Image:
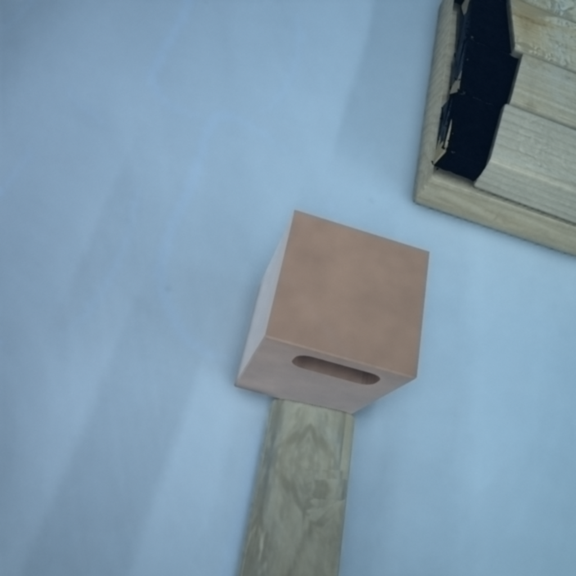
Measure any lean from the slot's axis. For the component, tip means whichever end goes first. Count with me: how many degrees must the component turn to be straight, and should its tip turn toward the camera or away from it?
4 degrees, toward the camera.
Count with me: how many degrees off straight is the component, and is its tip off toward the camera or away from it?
4 degrees, away from the camera.
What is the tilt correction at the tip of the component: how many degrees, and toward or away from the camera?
4° toward the camera
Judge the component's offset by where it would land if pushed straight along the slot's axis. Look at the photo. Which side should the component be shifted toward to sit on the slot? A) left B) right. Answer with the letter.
B
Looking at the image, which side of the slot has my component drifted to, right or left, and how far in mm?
Left, 5 mm
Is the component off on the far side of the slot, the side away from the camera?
Yes
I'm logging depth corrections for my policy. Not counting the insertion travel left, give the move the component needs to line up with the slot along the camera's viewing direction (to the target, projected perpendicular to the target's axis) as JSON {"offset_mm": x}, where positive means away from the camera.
{"offset_mm": -3}
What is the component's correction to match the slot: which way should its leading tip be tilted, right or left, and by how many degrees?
Right, 2 degrees
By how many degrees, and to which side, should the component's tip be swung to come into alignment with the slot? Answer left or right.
2 degrees, right
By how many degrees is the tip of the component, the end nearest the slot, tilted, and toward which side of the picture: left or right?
2° to the left
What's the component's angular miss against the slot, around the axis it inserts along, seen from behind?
6 degrees counterclockwise
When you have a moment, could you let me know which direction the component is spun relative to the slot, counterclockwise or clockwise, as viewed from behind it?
Counterclockwise
